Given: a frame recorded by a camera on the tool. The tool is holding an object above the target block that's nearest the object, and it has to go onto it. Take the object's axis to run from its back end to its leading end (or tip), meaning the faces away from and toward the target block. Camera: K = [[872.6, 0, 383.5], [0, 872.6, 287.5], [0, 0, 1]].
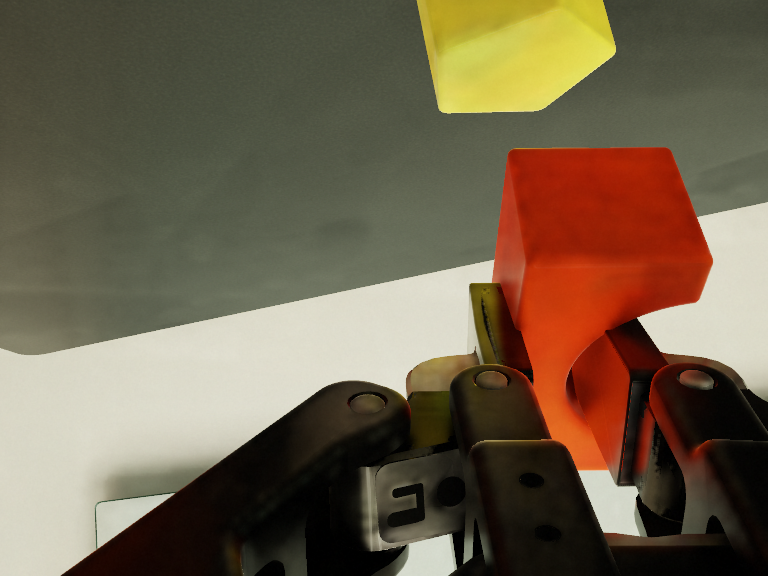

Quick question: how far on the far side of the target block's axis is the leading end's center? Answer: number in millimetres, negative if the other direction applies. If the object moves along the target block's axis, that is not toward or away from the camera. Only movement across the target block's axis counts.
3.2
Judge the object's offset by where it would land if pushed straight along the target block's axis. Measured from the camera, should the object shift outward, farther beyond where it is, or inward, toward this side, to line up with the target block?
Inward
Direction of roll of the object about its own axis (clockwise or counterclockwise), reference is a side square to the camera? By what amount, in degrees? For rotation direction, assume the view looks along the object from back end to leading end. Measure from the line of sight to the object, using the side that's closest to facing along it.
clockwise, 16.7°
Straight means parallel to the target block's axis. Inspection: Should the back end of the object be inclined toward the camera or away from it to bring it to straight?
The back end should be inclined 27.2° away from the camera.
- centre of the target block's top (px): x=520, y=71
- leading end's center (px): x=564, y=265
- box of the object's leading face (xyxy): [480, 144, 672, 361]
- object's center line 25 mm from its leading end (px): x=585, y=362
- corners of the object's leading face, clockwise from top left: x=507, y=145, x=672, y=144, x=609, y=360, x=480, y=361
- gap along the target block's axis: 43.6 mm
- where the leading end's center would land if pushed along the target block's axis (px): x=523, y=78
